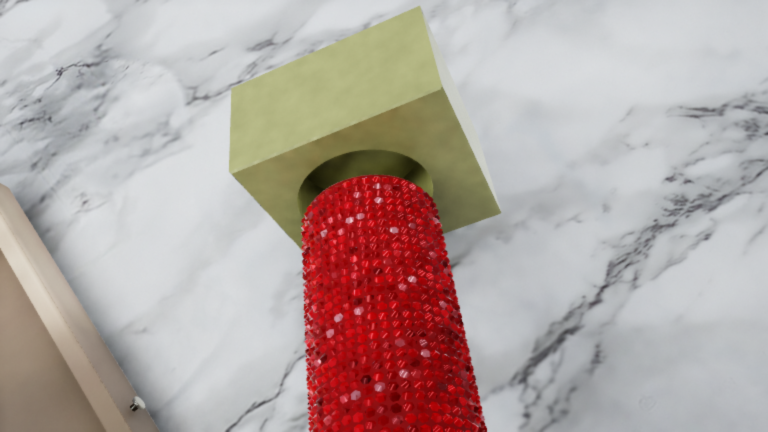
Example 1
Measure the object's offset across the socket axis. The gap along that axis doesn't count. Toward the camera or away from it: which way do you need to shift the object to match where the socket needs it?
Away
